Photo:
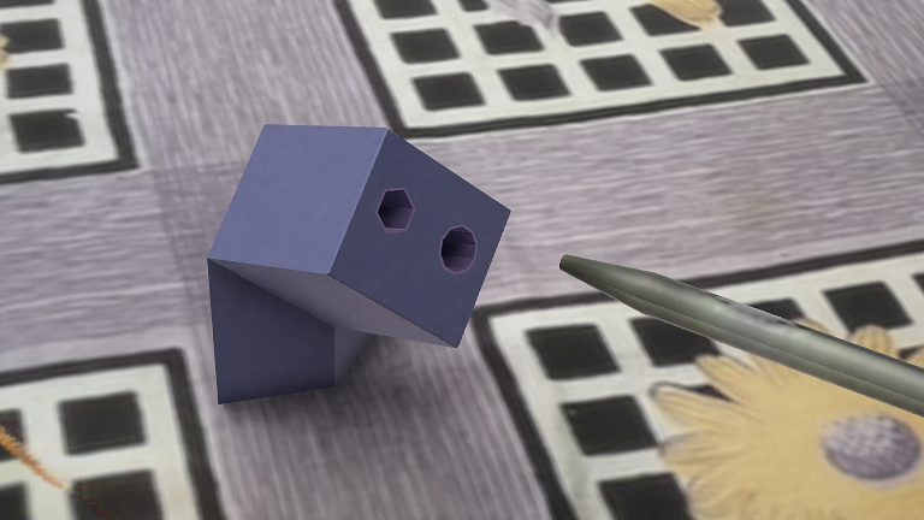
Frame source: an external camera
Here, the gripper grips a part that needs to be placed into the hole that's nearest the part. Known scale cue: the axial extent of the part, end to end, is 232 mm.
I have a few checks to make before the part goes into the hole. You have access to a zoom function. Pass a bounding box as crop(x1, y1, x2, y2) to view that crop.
crop(280, 50, 720, 490)
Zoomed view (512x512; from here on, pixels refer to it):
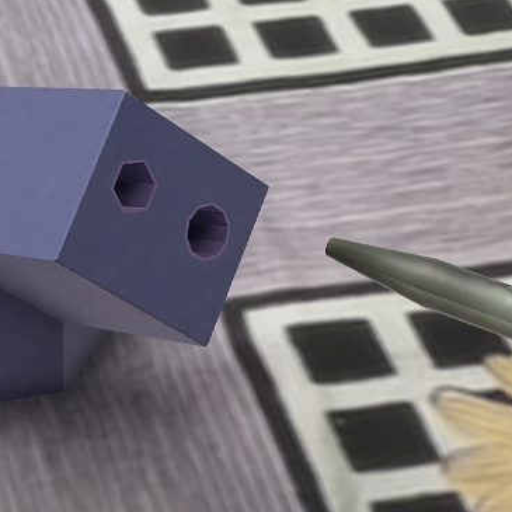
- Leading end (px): [329, 246]
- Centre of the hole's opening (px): [207, 231]
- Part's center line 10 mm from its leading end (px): [397, 271]
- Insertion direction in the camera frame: [-0.65, -0.08, 0.75]
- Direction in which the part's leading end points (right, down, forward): [-0.83, -0.32, 0.45]
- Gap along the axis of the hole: 27.1 mm
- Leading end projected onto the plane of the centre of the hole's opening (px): [194, 231]
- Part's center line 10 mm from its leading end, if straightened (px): [385, 252]
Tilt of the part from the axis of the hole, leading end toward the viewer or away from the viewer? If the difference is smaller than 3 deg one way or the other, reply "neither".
Toward
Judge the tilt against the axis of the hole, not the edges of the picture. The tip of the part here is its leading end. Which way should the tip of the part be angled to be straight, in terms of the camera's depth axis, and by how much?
Away from the camera, 21°
